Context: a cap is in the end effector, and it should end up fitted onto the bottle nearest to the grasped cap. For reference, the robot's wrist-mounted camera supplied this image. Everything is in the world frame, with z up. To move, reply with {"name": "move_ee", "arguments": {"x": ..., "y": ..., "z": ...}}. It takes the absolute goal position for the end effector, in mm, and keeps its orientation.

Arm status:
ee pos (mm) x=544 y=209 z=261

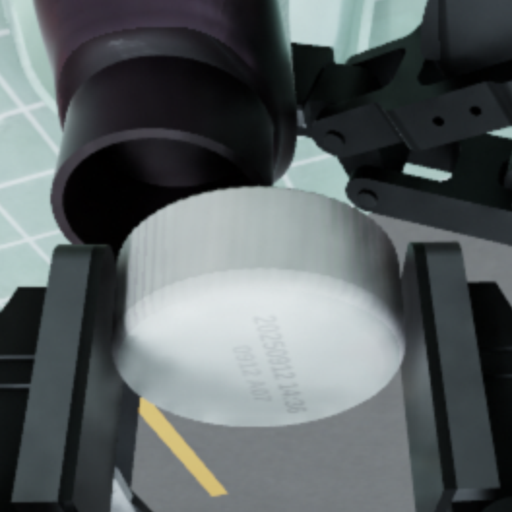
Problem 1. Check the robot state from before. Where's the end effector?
x=544 y=209 z=261
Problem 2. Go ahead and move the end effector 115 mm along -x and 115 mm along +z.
{"name": "move_ee", "arguments": {"x": 429, "y": 209, "z": 376}}
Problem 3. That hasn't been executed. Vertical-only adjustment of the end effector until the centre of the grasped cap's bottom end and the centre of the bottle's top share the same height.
{"name": "move_ee", "arguments": {"x": 544, "y": 209, "z": 247}}
